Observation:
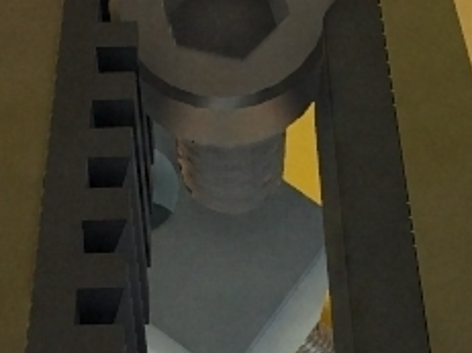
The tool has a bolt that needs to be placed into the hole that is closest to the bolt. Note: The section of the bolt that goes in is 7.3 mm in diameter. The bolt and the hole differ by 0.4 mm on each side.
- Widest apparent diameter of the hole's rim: 100 px
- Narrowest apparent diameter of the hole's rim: 94 px
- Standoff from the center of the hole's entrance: 17.0 mm

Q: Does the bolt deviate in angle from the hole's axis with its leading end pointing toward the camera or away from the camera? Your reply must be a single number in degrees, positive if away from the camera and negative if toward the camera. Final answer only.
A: 0
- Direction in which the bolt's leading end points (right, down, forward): [-0.03, 0.27, 0.96]

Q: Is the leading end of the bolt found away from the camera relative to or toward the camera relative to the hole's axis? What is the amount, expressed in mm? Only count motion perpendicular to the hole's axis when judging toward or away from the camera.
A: 4.5 mm toward
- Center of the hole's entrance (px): [129, 189]

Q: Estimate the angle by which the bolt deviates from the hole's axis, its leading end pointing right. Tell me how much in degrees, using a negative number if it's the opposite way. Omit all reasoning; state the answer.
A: 1
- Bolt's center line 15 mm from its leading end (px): [228, 91]
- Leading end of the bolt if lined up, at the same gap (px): [112, 119]
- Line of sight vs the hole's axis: 17 degrees
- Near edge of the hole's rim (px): [134, 236]
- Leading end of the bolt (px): [232, 165]
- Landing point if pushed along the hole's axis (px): [232, 228]

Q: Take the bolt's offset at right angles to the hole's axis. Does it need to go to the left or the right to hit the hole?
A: left

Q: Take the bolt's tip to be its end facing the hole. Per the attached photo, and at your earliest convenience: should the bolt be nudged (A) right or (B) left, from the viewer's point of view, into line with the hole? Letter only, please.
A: B
